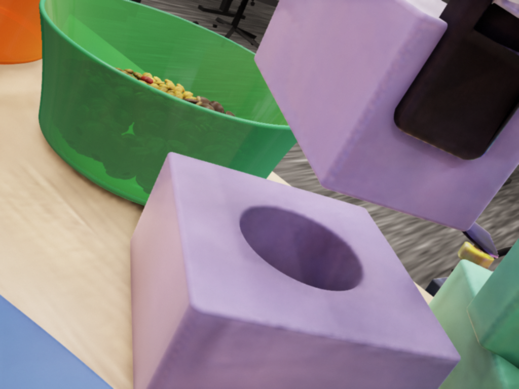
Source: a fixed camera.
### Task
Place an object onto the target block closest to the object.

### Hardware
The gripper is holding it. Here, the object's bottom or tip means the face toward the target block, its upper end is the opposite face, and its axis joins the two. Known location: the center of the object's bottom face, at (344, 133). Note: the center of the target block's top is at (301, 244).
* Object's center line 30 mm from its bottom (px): (401, 27)
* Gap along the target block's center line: 36 mm
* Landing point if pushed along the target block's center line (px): (286, 241)
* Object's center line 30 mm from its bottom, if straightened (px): (401, 26)
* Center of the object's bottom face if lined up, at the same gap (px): (360, 138)

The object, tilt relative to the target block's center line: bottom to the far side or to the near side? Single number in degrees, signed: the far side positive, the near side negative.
1

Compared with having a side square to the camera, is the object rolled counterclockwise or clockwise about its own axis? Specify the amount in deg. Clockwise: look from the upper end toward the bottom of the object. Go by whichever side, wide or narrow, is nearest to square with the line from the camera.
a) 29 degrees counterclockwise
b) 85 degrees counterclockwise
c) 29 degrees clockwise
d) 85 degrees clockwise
a

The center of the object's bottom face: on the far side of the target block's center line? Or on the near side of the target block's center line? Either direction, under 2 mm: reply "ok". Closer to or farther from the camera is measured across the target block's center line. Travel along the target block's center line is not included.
Near side

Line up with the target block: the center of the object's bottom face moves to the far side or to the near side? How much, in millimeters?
Far side, 3 mm
